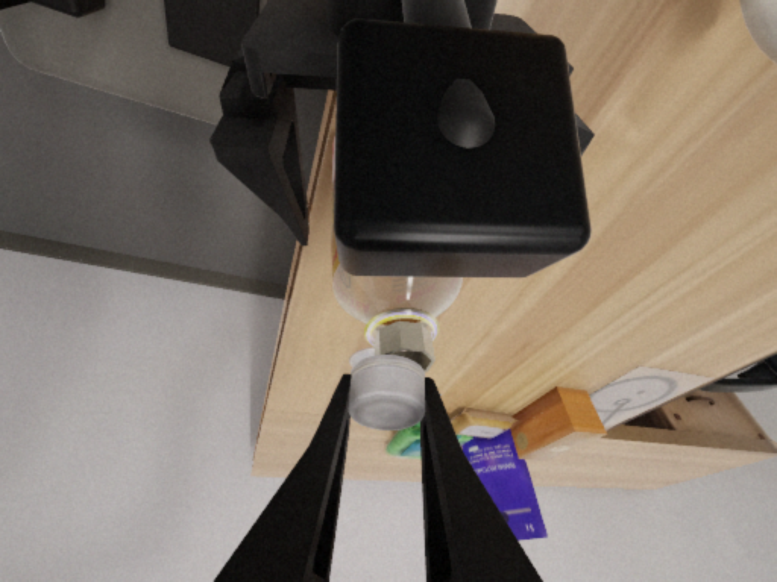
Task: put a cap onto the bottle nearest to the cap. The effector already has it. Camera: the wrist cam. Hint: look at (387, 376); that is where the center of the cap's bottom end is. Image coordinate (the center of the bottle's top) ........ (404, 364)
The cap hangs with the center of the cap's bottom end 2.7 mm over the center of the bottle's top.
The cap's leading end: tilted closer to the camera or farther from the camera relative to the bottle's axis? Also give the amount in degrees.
Farther, 5 deg
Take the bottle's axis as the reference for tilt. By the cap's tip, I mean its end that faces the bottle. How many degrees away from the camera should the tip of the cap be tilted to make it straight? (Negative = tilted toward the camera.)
-5°
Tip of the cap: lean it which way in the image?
Left
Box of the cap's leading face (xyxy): [350, 354, 425, 395]
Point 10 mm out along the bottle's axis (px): (407, 387)
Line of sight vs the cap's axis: 58 deg
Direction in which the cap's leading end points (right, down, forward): [0.03, -0.69, 0.72]
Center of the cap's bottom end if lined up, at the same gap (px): (405, 370)
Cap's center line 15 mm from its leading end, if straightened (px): (389, 413)
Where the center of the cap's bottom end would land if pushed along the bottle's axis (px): (387, 370)
